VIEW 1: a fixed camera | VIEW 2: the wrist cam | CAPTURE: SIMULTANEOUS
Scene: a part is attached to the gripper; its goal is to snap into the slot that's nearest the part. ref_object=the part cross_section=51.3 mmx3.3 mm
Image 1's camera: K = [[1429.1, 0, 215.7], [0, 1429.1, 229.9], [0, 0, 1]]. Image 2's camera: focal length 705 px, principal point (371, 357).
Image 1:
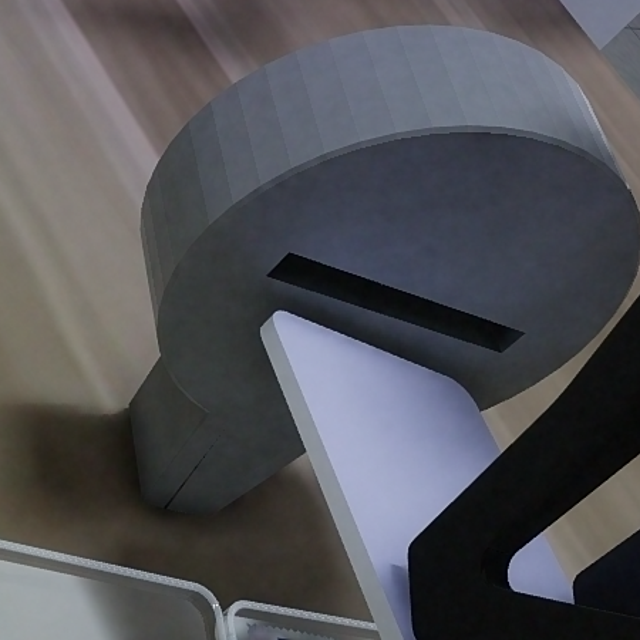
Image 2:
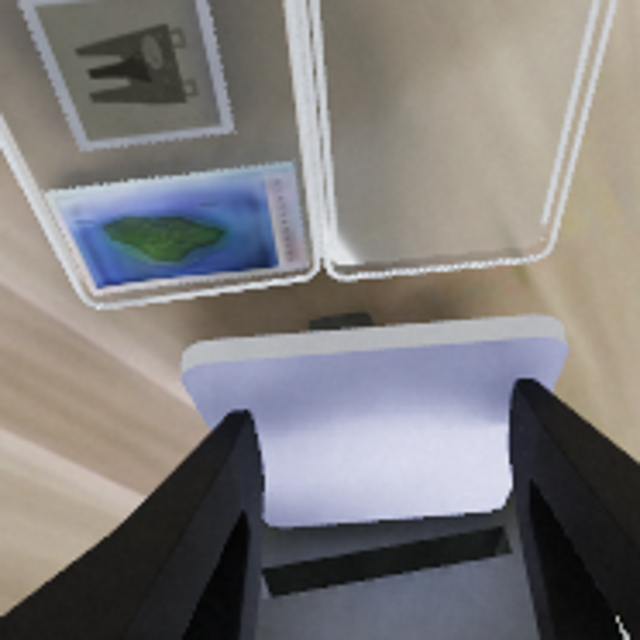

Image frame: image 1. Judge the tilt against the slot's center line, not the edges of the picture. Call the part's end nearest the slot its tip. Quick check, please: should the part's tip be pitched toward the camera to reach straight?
Yes
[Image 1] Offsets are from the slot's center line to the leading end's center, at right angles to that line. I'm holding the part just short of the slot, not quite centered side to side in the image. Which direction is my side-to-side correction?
Rightward.
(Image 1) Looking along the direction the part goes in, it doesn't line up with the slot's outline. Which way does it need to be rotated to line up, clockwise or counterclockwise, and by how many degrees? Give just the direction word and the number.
counterclockwise 6
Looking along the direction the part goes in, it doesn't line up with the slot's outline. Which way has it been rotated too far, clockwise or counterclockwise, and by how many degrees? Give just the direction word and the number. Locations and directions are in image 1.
clockwise 6
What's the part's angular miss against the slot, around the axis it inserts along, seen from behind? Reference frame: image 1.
6 degrees clockwise
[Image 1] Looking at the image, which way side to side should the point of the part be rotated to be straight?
Right
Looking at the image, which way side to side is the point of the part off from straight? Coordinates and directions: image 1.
Left
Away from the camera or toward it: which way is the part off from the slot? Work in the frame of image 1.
away
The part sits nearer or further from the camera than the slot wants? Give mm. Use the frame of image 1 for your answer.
Further, 5.2 mm.
